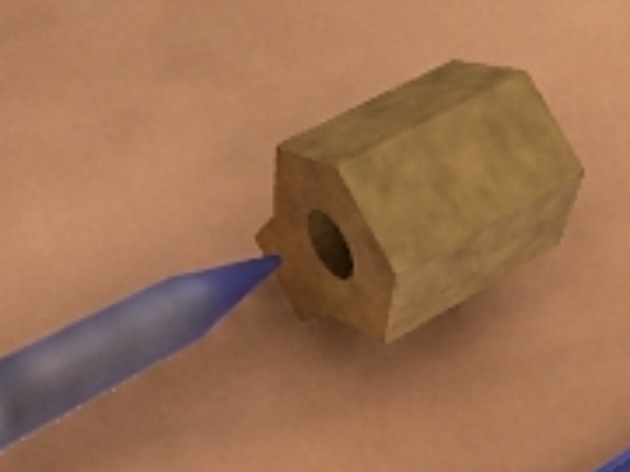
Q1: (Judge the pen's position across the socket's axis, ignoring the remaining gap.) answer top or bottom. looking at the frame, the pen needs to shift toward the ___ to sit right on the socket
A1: bottom
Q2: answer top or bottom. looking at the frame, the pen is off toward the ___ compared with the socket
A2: top
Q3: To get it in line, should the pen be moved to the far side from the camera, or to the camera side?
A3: To the camera side, 4.0 mm.
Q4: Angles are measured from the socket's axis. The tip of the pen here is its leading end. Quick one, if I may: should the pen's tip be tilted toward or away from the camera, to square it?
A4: Toward
